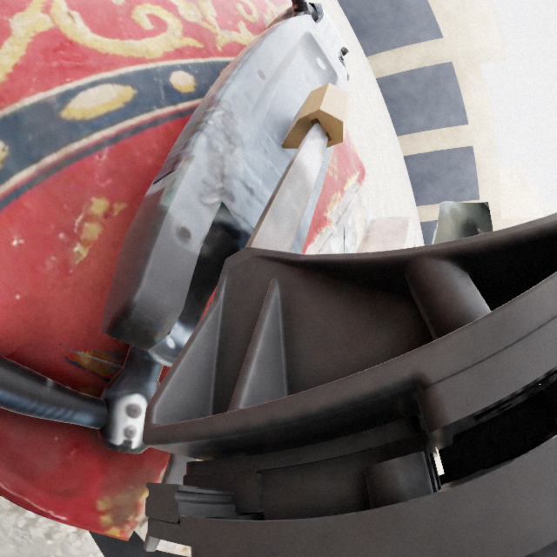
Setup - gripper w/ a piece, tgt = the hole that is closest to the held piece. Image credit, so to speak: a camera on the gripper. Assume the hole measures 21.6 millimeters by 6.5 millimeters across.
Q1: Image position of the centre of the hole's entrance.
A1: (321, 130)
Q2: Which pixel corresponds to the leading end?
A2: (321, 131)
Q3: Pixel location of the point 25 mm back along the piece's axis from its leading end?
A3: (314, 147)
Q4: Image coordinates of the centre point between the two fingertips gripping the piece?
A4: (254, 270)
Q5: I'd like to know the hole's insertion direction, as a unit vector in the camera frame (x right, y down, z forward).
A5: [0.27, -0.87, 0.41]
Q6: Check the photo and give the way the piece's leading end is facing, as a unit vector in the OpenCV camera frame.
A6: [0.31, -0.81, 0.49]
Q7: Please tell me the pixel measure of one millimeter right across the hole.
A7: 1.4
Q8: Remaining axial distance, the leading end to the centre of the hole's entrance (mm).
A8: 0.9 mm
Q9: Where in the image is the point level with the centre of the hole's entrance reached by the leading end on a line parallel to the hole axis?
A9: (322, 130)
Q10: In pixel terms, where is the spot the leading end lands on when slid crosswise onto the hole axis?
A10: (321, 131)
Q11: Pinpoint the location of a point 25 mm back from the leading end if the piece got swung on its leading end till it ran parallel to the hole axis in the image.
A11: (315, 151)
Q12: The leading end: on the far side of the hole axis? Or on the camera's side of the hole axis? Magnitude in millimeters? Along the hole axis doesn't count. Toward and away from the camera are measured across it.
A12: 0.2 mm to the camera's side
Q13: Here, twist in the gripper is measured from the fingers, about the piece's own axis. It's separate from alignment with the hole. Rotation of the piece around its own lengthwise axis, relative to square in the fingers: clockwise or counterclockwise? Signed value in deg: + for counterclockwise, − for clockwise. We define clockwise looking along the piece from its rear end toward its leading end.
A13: +4
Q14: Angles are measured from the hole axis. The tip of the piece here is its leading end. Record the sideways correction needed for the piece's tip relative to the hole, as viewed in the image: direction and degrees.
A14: Left, 4°
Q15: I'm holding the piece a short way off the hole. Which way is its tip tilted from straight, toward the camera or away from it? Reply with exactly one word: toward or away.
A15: away
